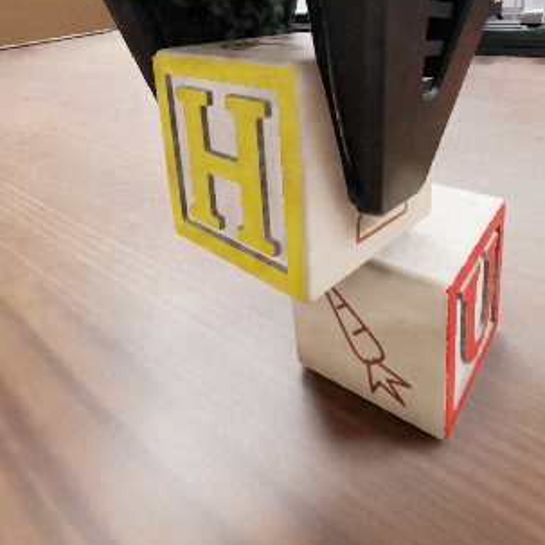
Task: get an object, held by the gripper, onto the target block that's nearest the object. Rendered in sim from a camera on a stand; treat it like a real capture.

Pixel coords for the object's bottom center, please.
(305, 225)

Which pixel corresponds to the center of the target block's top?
(397, 213)

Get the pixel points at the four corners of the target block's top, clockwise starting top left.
(280, 231), (366, 166), (507, 196), (449, 290)

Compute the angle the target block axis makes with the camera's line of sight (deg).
60

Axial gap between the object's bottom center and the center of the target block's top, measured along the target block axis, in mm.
3 mm

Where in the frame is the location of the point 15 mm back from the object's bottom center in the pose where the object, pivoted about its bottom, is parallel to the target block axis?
(297, 139)

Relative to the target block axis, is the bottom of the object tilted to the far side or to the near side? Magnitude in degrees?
3° to the near side

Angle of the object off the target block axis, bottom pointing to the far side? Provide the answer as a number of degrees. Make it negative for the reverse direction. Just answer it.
-3

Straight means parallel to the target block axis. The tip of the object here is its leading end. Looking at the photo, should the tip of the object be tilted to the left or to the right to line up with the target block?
To the right.

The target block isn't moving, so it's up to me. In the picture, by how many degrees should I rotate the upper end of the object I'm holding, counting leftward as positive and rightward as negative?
2°

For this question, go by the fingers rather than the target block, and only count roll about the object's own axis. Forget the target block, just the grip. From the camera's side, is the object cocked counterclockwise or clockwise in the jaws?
clockwise

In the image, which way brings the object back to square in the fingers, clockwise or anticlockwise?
anticlockwise

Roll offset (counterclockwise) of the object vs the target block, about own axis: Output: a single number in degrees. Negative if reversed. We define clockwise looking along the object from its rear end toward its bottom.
-6

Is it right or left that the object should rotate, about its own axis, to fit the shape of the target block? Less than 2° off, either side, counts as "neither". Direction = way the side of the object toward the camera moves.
Right

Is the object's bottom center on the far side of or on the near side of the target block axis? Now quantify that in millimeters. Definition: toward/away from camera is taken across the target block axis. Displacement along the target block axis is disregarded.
8 mm to the near side

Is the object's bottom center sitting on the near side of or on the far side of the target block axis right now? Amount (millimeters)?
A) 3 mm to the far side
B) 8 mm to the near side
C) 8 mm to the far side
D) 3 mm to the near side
B
